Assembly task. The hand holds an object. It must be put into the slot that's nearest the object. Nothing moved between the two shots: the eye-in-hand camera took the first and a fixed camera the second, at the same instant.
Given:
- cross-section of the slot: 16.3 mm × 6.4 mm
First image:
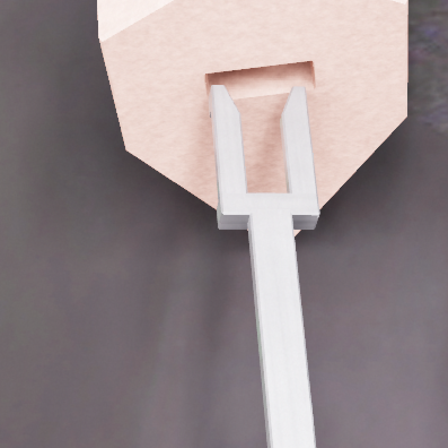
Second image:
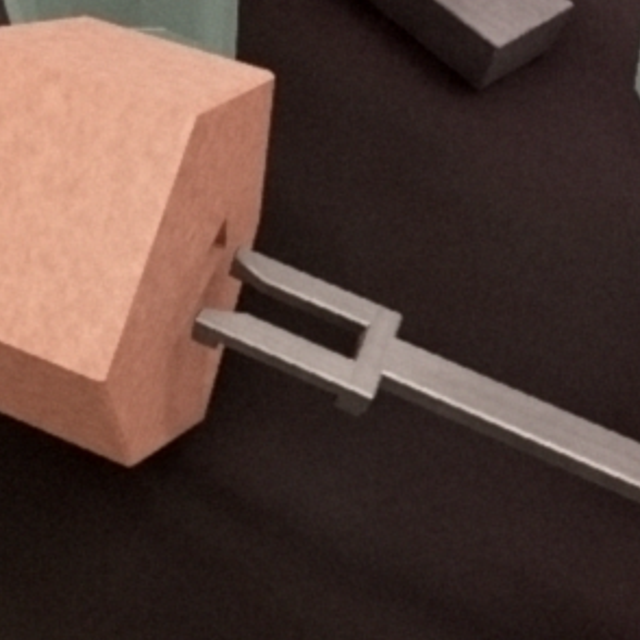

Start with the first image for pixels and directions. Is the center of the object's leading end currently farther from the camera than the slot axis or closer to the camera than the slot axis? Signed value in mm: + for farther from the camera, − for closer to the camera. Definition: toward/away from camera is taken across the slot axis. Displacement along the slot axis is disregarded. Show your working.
The first image: leading end at (256, 92), slot at (260, 81)
The second image: leading end at (214, 290), slot at (200, 281)
Let g be the gap along the axis, d the offset away from the first image's camera, and s the offset to the right in the first image
s ≈ -0.7 mm
In the first image it looks 1.5 mm out along the axis: 0.75 g + 0.66 d = 1.5
In the second image it looks 2.0 mm out along the axis: 0.97 g + 0.21 d + 0.13 s = 2.0
Solving: g = 2.2 mm, d = -0.2 mm
Answer: -0.2

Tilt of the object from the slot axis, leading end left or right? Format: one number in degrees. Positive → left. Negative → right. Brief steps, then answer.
Leading end at (256, 92)
50 mm back along its center line: (286, 401)
If it were straight, that would be at (289, 386)
The difference has a component of 4.7 px left
At about 7.58 px/mm, that's 4.7 / 7.58 = 0.6 mm
Its tail end leans asin(0.6 / 50) = 1° that way, so its leading end points right
Answer: -1

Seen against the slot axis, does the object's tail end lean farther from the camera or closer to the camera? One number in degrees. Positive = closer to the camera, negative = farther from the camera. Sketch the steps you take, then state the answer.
Leading end at (256, 92)
50 mm back along its center line: (286, 401)
If it were straight, that would be at (289, 386)
The difference has a component of 16.0 px farther from the camera
At about 3.77 px/mm, that's 16.0 / 3.77 = 4.2 mm
Its tail end leans asin(4.2 / 50) = 5° that way, so its leading end points closer to the camera
Answer: -5

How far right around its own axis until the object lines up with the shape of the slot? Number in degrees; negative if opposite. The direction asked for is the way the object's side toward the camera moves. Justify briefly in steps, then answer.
Across its leading end, its midline runs from (209, 92) to (303, 93)
Matched to the slot, that would run from (209, 98) to (304, 87)
So it's rolled about 12° right
Answer: -12
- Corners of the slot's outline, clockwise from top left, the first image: (203, 73), (314, 60), (316, 89), (207, 102)
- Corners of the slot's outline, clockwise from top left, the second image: (227, 215), (225, 248), (173, 347), (170, 320)
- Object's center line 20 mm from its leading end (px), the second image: (367, 357)
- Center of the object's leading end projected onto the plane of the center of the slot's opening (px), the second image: (197, 284)
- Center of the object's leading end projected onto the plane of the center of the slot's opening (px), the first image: (255, 80)
